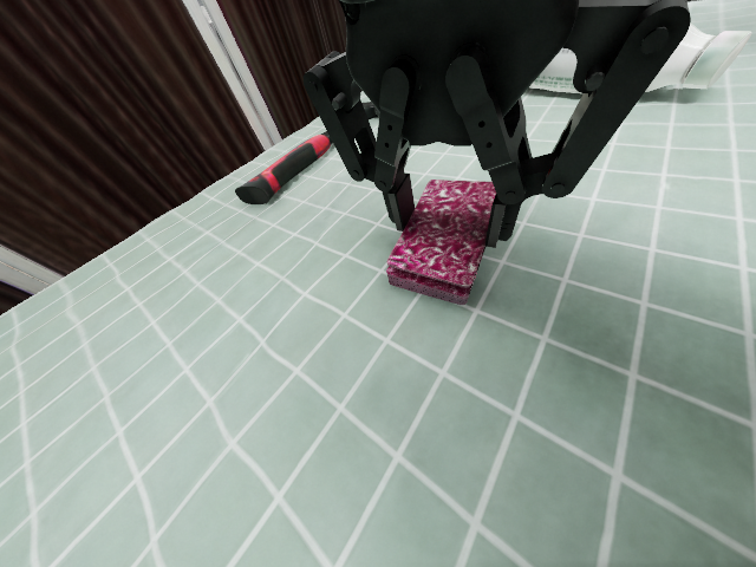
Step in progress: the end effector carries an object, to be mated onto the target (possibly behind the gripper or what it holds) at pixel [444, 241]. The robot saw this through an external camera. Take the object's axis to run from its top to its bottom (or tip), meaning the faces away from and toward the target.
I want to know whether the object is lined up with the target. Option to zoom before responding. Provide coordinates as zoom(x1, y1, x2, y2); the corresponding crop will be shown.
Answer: zoom(320, 170, 530, 380)
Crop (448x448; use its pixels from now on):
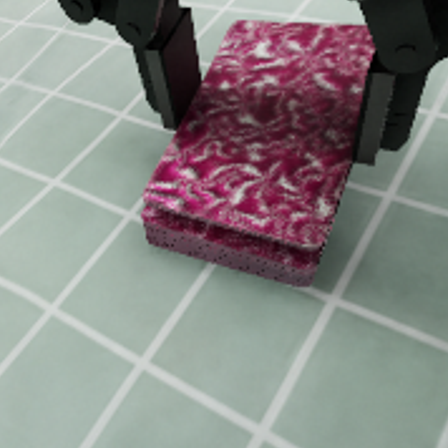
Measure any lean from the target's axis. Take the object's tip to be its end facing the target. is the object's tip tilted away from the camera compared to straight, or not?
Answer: yes
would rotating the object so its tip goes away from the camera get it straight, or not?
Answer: no
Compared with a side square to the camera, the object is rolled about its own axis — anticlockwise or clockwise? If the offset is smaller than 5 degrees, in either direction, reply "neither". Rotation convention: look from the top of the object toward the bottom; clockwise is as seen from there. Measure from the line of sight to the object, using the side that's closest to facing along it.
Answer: Clockwise
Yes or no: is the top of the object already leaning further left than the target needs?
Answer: yes
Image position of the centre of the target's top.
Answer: (265, 151)
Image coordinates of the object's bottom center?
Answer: (269, 122)
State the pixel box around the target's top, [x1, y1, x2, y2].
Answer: [152, 70, 371, 264]
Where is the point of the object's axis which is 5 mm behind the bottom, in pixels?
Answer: (268, 112)
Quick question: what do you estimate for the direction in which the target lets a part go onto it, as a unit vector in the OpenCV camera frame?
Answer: [0.20, 0.60, 0.77]
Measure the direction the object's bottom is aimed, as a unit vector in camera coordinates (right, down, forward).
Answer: [0.28, 0.47, 0.84]
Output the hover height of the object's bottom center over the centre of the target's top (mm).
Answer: 11 mm
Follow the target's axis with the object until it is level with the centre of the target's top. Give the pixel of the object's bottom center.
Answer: (268, 146)
